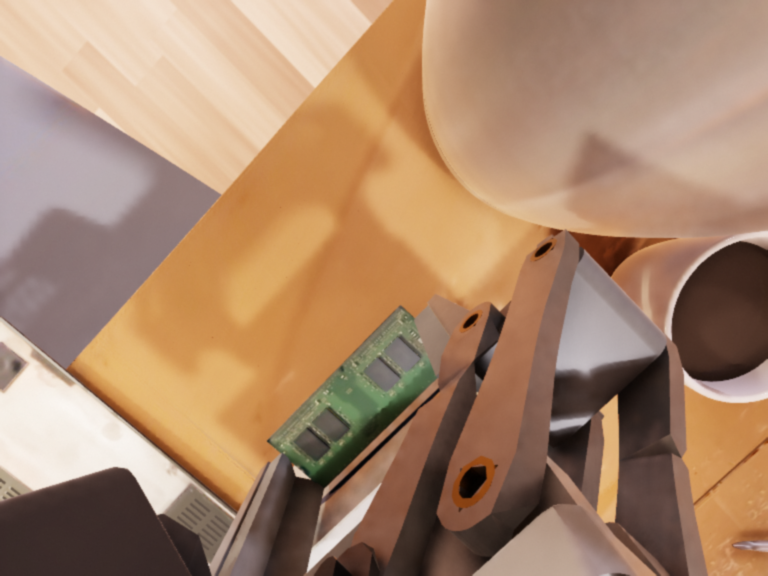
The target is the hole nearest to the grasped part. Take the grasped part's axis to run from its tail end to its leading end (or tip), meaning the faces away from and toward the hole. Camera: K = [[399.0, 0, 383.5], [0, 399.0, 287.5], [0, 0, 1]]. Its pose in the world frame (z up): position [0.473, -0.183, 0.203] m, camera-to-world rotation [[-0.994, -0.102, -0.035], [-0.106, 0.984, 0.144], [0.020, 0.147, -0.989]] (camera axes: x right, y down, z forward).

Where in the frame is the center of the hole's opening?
(396, 431)

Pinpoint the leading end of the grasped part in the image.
(388, 425)

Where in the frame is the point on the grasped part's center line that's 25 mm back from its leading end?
(339, 380)

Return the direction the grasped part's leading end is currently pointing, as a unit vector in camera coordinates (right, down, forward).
[0.72, 0.69, 0.12]

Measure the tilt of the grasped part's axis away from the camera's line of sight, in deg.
70°

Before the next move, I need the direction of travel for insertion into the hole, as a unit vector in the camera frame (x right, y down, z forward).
[0.71, 0.70, 0.12]

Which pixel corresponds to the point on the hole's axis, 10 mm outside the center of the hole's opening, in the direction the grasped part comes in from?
(377, 414)

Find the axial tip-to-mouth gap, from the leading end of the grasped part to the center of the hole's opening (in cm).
0.46 cm

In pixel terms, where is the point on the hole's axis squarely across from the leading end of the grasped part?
(387, 423)

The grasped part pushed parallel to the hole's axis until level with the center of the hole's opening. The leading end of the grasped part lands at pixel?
(397, 433)

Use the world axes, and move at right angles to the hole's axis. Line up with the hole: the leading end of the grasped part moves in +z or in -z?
-z

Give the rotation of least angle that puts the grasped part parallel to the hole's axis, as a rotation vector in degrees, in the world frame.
[0, 0, -1]

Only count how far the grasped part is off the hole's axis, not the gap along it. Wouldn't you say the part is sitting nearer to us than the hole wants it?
Yes

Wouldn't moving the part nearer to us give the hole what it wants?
No

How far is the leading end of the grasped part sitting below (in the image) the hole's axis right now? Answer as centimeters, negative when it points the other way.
0.02

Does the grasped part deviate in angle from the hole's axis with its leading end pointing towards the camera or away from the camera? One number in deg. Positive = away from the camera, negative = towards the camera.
0

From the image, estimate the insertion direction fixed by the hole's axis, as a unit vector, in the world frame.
[-0.78, 0.63, 0.00]

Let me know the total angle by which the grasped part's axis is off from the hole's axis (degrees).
1°
